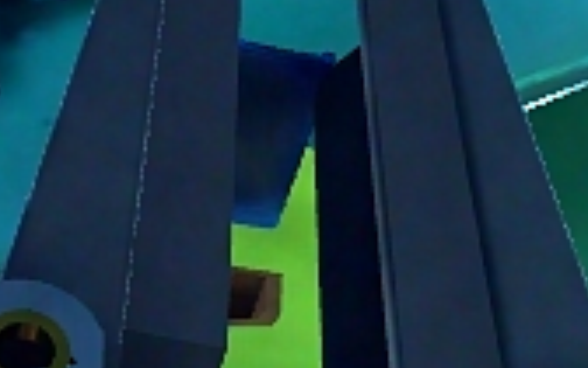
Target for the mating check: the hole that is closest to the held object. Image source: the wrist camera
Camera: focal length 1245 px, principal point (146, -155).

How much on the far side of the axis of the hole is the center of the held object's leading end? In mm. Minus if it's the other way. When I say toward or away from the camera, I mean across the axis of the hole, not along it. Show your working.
Leading end at (216, 215), hole at (191, 289)
Gap along the axis ≈ 11.9 mm
Pushed straight in, it lands at (203, 262)
Its miss has a component of 29.5 px away from the camera
Scale that way ≈ 7.03 px/mm
Offset = 29.5 / 7.03 = 4.2 mm
Answer: 4.2

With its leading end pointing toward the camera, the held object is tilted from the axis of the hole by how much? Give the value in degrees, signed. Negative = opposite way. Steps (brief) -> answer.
If it were straight, the held object would be seen about 32° from end-on
It's seen about 45° from end-on
Its rear end leans 45 - 32 = 13° away from the camera, so its leading end points toward the camera
Answer: 13

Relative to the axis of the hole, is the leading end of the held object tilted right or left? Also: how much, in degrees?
Left, 1 deg
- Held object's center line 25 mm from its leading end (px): (264, 64)
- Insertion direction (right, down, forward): [-0.11, 0.73, 0.68]
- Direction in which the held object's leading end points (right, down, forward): [-0.19, 0.84, 0.51]
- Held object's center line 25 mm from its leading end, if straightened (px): (250, 97)
